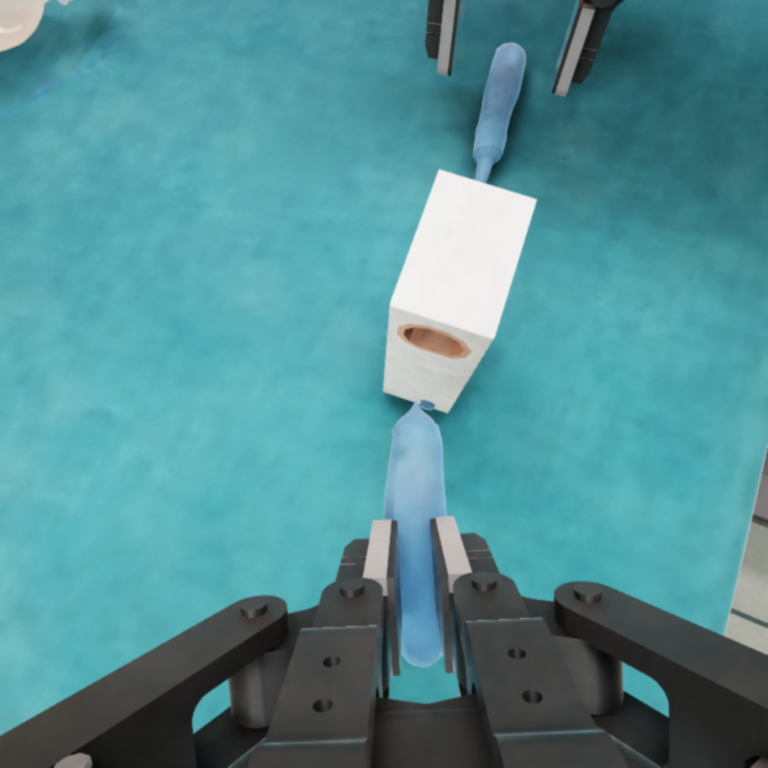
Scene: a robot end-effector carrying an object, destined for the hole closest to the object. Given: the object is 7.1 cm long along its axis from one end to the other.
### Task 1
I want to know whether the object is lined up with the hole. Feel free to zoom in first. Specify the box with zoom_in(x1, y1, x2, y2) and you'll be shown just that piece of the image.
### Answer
zoom_in(220, 260, 580, 620)
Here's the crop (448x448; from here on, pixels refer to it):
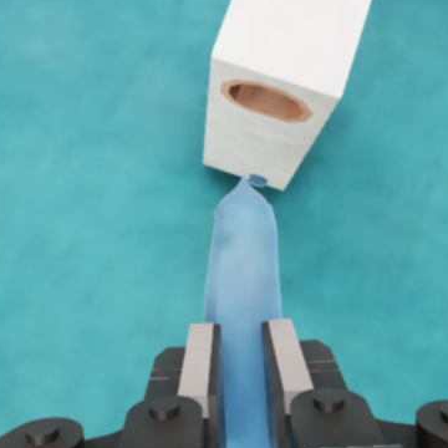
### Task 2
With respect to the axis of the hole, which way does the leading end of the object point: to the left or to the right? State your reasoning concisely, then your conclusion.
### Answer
Leading end at [243, 173]
50 mm back along its center line: [241, 398]
If it were straight, that would be at [172, 385]
The difference has a component of 69.5 px to the right
At about 4.65 px/mm, that's 69.5 / 4.65 = 14.9 mm
Its tail end leans asin(14.9 / 50) = 17° that way, so its leading end points to the left
So: Left
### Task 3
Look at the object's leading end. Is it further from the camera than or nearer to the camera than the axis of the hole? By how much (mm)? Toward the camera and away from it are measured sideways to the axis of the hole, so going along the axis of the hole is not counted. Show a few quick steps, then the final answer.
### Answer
Leading end at [243, 173], hole at [265, 102]
Gap along the axis ≈ 15.8 mm
Pushed straight in, it lands at [264, 112]
Its miss has a component of 10.4 px further from the camera
Scale that way ≈ 1.46 px/mm
Offset = 10.4 / 1.46 = 7.1 mm
So: 7.1 mm further
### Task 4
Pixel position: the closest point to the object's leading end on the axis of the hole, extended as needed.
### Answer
[244, 165]
